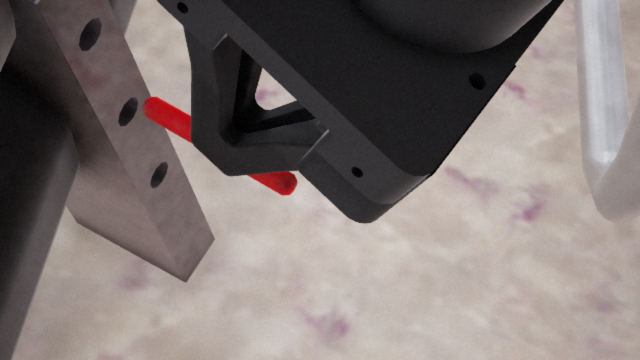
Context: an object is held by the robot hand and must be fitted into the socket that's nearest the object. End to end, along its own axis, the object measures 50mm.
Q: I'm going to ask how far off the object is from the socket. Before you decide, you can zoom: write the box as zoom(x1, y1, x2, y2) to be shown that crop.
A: zoom(100, 50, 230, 180)
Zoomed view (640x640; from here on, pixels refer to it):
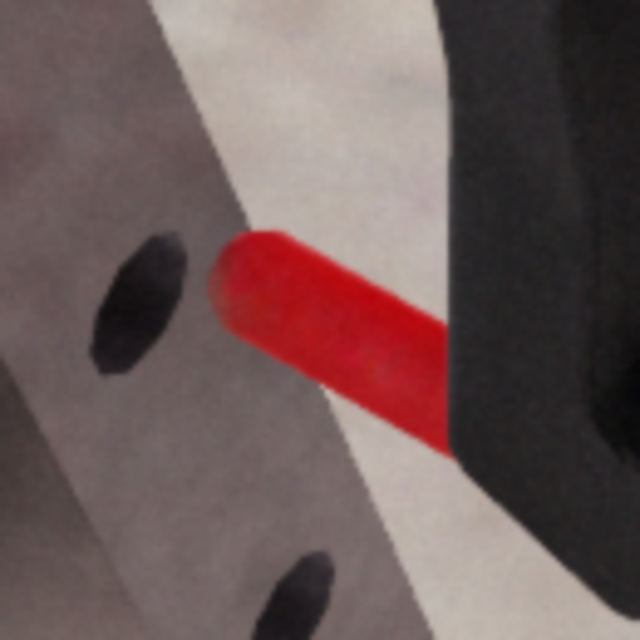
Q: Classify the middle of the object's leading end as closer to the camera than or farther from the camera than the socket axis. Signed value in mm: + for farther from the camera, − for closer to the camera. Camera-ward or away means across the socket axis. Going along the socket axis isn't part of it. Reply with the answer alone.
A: -9
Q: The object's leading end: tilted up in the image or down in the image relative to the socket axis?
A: Up
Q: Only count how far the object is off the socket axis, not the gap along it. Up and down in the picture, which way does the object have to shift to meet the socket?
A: Down
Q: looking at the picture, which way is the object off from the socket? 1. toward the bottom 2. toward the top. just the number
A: 2
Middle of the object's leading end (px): [226, 264]
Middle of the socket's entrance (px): [139, 304]
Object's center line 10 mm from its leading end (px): [367, 345]
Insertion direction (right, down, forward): [-0.85, -0.43, 0.30]
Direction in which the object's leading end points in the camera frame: [-0.82, -0.46, 0.35]
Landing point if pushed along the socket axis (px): [110, 205]
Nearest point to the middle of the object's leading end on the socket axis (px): [253, 362]
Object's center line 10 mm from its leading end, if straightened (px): [375, 340]
